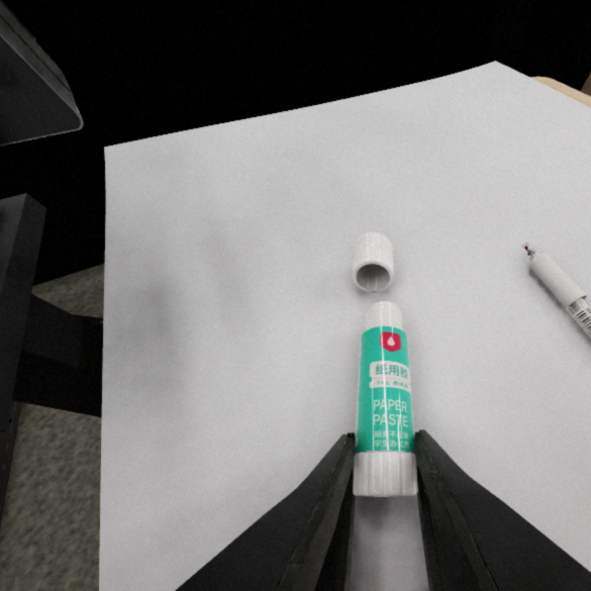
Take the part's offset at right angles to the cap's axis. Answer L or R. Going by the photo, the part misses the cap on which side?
R
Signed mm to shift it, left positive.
7 mm
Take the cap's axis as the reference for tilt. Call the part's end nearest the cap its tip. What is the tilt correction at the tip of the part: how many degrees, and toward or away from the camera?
3° toward the camera
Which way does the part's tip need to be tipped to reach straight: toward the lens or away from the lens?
Toward the lens, by 3°.
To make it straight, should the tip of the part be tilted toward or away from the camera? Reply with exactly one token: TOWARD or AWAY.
TOWARD
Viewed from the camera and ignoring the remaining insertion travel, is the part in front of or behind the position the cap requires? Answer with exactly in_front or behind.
in_front
